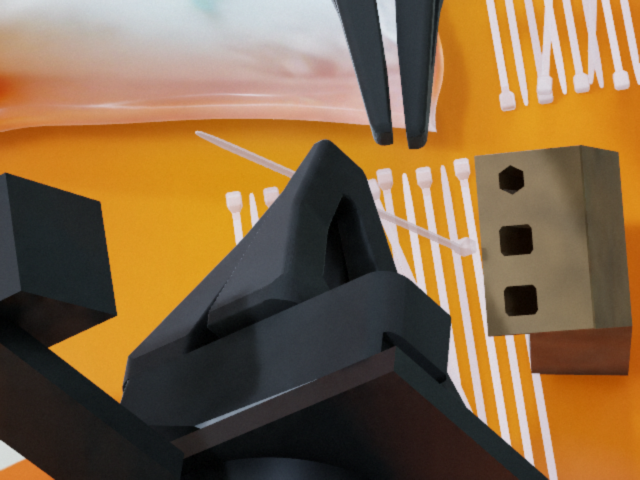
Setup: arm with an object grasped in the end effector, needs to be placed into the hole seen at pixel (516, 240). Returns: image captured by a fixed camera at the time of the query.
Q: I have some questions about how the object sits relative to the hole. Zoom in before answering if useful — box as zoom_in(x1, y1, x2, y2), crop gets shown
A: zoom_in(380, 120, 580, 320)
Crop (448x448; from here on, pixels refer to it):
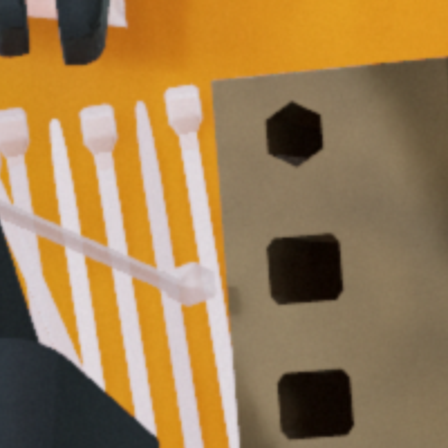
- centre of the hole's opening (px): x=304, y=269
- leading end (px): x=202, y=289
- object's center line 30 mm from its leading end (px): x=30, y=213
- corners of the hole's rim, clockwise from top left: x=266, y=239, x=338, y=232, x=343, y=299, x=271, y=305
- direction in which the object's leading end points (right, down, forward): [0.62, 0.26, 0.74]
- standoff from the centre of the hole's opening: 4.7 mm
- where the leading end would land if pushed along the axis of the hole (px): x=216, y=289
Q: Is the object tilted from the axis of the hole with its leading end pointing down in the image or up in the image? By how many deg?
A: down, 14 deg
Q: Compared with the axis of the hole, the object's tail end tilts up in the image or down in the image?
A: up
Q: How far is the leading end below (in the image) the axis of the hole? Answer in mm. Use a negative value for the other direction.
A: 2.6
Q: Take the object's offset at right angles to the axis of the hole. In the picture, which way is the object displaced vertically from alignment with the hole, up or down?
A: Down
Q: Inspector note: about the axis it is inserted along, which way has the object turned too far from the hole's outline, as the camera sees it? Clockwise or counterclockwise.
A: counterclockwise
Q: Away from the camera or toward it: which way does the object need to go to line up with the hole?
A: toward
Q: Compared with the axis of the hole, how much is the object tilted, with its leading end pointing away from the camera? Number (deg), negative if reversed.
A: -20
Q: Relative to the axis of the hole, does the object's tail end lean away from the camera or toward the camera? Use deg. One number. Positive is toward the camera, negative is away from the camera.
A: -20
